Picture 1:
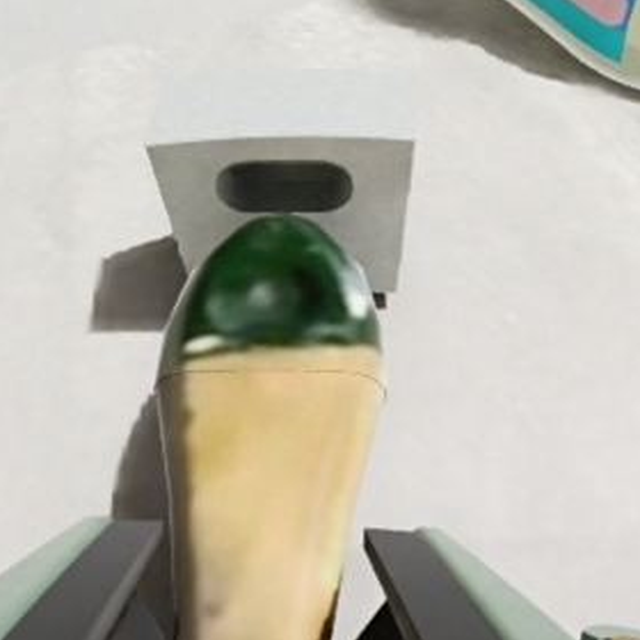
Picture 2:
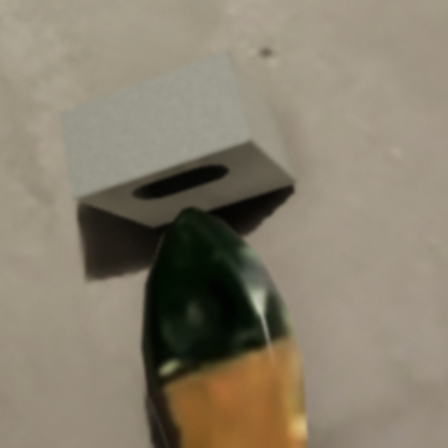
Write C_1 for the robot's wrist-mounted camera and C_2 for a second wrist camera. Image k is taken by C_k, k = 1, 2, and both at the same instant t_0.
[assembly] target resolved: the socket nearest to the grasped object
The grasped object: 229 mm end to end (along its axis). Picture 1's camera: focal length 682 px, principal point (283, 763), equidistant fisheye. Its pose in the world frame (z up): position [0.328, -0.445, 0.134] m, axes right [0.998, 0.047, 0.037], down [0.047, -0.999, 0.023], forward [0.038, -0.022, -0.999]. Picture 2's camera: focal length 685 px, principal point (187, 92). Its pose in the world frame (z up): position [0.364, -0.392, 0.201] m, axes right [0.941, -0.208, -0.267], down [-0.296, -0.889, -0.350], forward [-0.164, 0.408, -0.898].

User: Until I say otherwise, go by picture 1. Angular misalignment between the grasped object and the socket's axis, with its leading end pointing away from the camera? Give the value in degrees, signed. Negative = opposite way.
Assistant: +1
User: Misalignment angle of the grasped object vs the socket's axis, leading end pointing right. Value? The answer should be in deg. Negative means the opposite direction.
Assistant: 0
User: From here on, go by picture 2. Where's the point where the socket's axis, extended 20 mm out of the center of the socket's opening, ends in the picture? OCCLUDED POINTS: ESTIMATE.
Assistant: (197, 260)
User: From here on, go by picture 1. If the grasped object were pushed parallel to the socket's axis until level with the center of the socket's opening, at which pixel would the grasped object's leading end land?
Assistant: (284, 196)
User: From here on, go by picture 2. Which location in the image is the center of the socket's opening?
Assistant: (180, 182)
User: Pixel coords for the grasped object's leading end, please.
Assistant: (189, 209)
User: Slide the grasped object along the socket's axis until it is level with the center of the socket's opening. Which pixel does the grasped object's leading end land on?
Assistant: (183, 185)
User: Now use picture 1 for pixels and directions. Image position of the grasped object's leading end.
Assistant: (282, 218)
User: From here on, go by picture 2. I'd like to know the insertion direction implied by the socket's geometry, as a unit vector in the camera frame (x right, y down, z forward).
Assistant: [-0.21, -0.89, 0.41]
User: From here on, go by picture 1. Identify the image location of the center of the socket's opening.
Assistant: (284, 187)
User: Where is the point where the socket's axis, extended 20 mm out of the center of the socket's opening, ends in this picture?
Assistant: (278, 259)
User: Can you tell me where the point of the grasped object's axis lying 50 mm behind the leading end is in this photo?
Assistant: (265, 439)
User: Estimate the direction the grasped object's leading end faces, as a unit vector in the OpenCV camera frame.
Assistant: [0.05, -1.00, -0.01]
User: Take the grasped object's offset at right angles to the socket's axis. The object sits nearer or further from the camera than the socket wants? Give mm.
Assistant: Further, 2.6 mm.
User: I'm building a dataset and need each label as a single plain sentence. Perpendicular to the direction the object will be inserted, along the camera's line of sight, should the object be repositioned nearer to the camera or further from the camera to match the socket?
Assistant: It should be repositioned nearer to the camera.
